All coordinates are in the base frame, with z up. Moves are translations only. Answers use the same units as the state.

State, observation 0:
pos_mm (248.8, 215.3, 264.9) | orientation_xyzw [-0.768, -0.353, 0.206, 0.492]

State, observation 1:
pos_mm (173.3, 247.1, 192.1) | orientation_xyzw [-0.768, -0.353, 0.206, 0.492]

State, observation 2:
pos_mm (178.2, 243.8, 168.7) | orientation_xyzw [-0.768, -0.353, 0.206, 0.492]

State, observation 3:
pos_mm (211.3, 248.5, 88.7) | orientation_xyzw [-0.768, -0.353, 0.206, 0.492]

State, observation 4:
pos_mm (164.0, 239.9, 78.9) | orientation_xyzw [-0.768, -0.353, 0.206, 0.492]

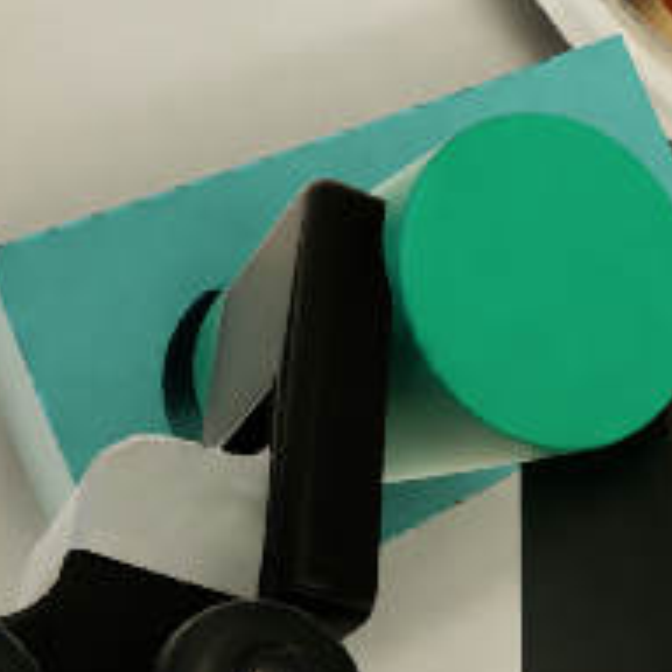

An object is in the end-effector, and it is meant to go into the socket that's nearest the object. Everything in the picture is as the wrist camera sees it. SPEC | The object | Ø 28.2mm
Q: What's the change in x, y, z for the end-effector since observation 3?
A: (-47.3, -8.6, -9.8)
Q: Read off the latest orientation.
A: [-0.768, -0.353, 0.206, 0.492]
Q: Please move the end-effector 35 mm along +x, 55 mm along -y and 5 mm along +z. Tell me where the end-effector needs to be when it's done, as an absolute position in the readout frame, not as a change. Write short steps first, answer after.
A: Now at (164.0, 239.9, 78.9)
Move by (35.0, -55.0, 5.0)
x: 164.0 + 35.0 = 199.0
y: 239.9 - 55.0 = 184.9
z: 78.9 + 5.0 = 83.9
=> (199.0, 184.9, 83.9)
